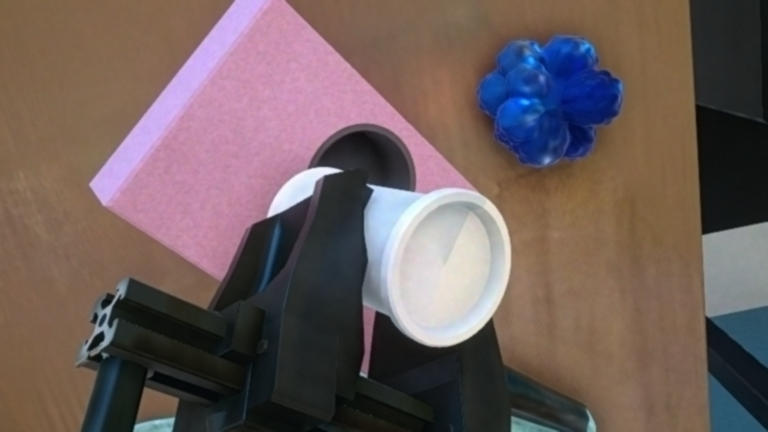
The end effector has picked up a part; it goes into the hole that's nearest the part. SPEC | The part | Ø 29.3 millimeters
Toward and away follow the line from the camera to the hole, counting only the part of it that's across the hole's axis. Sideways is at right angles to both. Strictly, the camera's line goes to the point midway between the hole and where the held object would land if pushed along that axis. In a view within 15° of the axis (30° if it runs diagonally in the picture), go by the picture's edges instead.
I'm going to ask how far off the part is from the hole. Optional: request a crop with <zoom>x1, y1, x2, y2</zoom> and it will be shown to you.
<zoom>40, 2, 470, 432</zoom>
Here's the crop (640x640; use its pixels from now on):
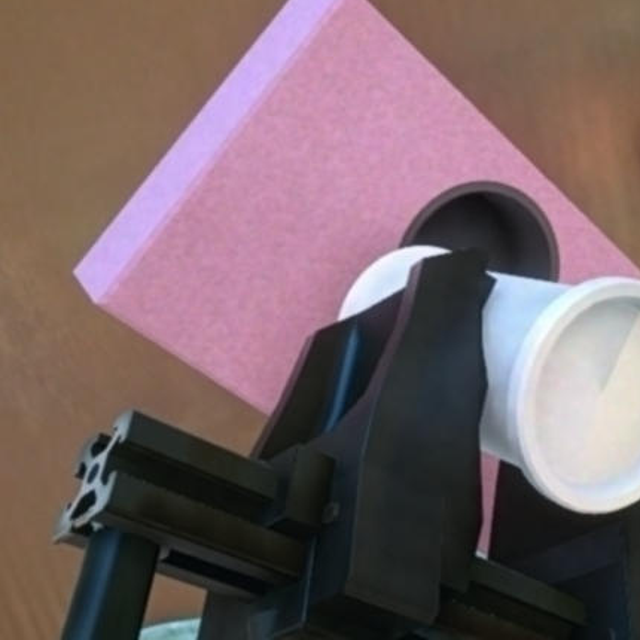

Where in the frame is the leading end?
(417,336)

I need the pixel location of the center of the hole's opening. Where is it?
(480,275)

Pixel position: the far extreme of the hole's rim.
(543,305)

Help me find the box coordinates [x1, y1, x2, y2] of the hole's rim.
[402, 191, 551, 356]

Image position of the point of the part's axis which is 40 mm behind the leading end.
(569,383)

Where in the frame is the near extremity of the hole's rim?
(411,241)

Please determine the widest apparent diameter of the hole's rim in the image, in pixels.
168 px

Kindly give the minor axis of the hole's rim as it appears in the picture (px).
145 px

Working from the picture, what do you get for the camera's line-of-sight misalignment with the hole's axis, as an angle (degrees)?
30 deg

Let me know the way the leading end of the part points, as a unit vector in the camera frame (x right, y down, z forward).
[-0.57, -0.14, 0.81]

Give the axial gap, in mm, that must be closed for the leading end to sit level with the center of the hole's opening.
12.9 mm

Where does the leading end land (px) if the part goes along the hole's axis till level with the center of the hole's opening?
(386,319)

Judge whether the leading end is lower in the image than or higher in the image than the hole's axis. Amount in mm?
lower, 13.9 mm

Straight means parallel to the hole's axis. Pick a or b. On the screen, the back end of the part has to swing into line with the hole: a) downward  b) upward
a

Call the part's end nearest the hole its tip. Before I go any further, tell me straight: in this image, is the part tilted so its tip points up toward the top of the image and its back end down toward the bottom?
No

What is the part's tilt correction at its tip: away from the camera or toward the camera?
The tip needs 3° away from the camera.

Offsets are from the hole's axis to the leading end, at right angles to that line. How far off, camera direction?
13.2 mm too close to the camera.

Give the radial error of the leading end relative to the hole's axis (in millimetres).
19.1 mm
